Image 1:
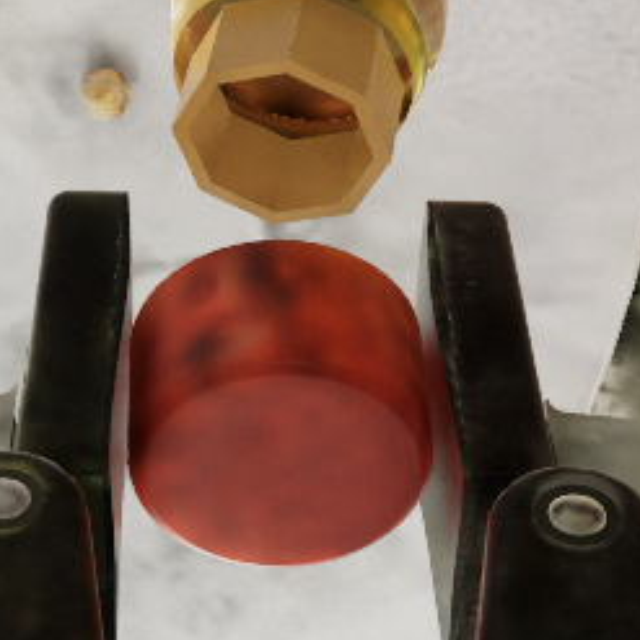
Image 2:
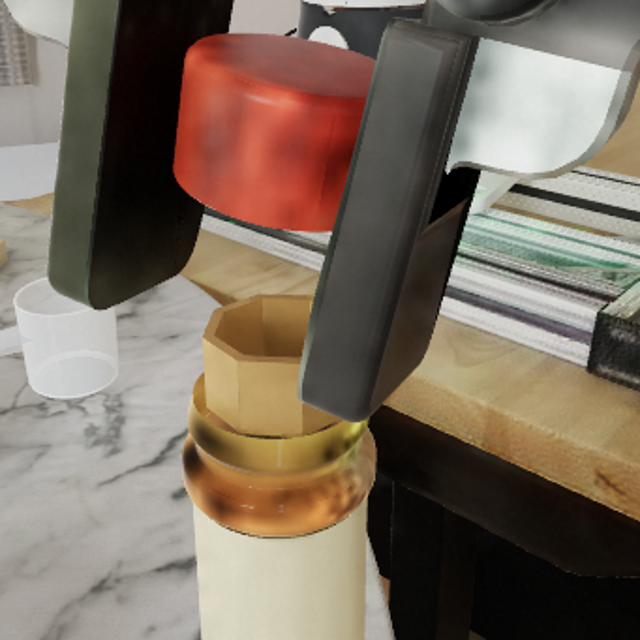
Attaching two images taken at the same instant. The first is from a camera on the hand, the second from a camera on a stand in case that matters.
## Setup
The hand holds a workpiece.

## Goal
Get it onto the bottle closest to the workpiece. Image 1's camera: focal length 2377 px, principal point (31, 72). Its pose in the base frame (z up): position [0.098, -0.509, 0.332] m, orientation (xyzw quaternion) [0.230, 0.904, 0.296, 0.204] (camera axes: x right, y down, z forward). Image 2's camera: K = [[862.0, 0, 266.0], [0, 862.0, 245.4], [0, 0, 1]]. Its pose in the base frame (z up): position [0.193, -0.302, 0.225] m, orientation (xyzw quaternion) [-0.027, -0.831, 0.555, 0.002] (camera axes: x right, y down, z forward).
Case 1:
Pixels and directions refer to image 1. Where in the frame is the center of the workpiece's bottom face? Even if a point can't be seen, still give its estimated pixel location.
(274, 347)

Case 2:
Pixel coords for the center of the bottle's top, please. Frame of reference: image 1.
(280, 144)

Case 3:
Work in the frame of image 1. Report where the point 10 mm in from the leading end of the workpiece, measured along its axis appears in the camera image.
(281, 435)

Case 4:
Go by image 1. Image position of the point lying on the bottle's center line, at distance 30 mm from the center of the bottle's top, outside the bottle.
(221, 389)

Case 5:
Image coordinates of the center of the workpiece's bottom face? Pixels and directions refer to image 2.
(280, 182)

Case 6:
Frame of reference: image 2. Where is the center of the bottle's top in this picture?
(278, 325)

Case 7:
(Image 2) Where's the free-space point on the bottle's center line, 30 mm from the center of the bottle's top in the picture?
(273, 91)

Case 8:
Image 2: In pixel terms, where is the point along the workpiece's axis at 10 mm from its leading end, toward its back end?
(296, 97)

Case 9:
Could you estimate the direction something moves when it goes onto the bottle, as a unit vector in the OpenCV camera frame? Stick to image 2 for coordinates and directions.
[0.03, 0.92, 0.38]

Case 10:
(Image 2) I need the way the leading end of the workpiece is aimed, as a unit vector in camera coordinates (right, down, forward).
[-0.17, 0.88, 0.44]

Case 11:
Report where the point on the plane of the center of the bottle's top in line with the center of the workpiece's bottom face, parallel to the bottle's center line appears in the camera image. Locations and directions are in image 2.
(284, 345)

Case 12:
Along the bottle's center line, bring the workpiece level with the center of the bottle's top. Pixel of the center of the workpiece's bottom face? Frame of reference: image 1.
(310, 183)

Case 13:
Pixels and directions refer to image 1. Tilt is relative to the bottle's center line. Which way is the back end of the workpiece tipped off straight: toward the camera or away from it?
The back end is tipped toward the camera.

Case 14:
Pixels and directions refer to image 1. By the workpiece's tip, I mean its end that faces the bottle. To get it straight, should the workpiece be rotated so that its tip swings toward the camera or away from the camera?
Toward the camera

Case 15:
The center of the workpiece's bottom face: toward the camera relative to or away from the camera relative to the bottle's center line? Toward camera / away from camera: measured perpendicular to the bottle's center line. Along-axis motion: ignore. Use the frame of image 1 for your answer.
away

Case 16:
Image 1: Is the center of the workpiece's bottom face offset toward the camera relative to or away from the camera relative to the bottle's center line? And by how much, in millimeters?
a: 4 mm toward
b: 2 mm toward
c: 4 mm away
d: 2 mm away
c

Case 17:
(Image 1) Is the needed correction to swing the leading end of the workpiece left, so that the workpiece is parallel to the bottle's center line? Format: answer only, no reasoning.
no

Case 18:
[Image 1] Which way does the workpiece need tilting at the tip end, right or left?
Right

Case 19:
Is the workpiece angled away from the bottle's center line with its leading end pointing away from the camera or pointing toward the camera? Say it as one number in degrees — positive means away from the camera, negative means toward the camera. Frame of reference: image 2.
4

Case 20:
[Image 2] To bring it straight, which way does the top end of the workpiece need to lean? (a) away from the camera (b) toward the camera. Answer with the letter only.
a
